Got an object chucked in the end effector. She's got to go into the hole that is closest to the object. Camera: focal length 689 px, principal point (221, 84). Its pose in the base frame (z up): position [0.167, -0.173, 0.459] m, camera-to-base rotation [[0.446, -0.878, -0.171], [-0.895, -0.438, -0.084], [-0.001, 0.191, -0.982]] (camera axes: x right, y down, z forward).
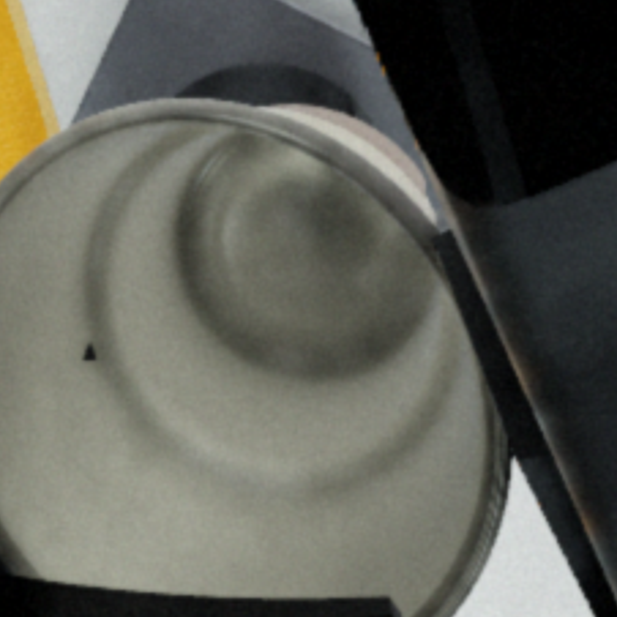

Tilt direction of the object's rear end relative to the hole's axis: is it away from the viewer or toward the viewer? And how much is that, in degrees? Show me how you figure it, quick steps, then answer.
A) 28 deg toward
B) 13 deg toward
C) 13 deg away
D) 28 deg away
Leading end at (300, 243)
50 mm back along its center line: (251, 312)
If it were straight, that would be at (332, 362)
The difference has a component of 56.7 px toward the viewer
At about 5.18 px/mm, that's 56.7 / 5.18 = 10.9 mm
Its rear end leans asin(10.9 / 50) = 13° that way, so its leading end points away from the viewer
=> B
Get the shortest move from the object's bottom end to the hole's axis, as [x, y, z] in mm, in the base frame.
[1.3, 9.6, 0.0]
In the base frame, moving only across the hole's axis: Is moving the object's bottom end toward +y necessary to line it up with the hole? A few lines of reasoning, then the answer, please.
Move to the right ≈ -6.6 mm, along [0.63, -0.78, 0.00]
Move away from the viewer ≈ -7.1 mm, along [-0.78, -0.63, 0.00]
y: -6.6 × -0.78 + -7.1 × -0.63 = 9.6 mm
=> yes
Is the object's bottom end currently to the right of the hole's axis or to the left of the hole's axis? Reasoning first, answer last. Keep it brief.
Leading end at (300, 243), hole at (262, 190)
Gap along the axis ≈ 23.4 mm
Pushed straight in, it lands at (290, 208)
Its miss has a component of 23.8 px to the right
Scale that way ≈ 3.59 px/mm
Offset = 23.8 / 3.59 = 6.6 mm
=> right
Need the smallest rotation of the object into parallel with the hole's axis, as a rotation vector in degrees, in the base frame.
[19, -1, 0]
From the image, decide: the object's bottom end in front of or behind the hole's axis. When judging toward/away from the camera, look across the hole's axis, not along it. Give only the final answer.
behind
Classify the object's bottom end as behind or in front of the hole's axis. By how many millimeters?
7.1 mm behind
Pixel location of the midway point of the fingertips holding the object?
(246, 268)
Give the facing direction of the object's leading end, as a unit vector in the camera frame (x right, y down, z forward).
[0.28, -0.02, 0.96]
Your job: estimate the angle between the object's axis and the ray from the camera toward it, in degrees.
17
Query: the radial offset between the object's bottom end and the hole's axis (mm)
9.7
